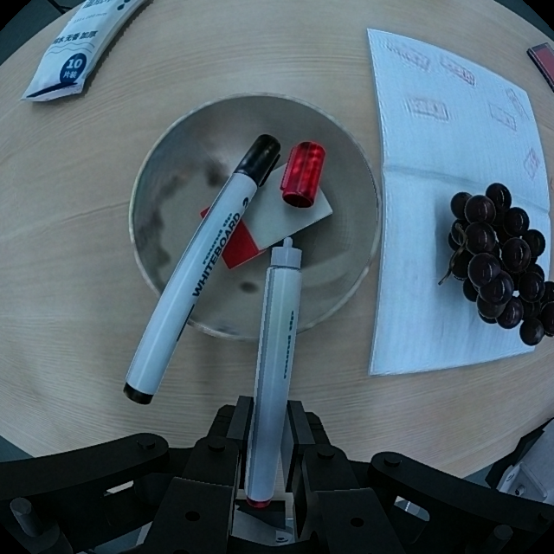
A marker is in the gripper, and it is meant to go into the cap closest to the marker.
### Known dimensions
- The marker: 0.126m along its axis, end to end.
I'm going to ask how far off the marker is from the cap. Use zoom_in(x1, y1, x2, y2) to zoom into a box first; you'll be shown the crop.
zoom_in(160, 130, 420, 390)
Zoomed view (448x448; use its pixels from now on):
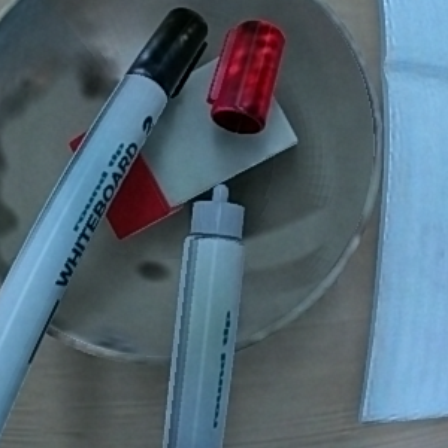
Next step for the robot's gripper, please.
Tilt the marker's tail end 9° to the left and 4° toward the viewer, pivoting on its leading end. Move the marker 10 mm away from the viewer. Then slide it straight in.
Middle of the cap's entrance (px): (236,123)
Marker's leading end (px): (221,184)
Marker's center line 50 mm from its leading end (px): (197,403)
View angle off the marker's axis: 78°
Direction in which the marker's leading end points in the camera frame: [0.11, -0.99, 0.05]
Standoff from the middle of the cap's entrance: 20 mm
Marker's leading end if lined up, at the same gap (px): (217,195)
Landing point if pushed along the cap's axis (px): (242,106)
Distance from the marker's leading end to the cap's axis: 10 mm
